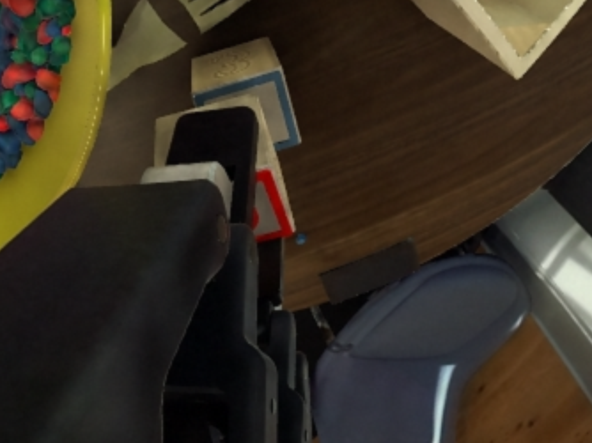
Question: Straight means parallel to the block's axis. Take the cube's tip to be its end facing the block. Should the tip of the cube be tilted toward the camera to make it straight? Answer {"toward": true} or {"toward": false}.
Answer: {"toward": false}
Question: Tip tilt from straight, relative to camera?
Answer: 12° toward the camera.
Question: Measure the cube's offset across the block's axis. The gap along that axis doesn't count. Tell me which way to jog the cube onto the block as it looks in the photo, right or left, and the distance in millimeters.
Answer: Right, 9.8 millimeters
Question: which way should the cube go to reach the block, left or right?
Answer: right
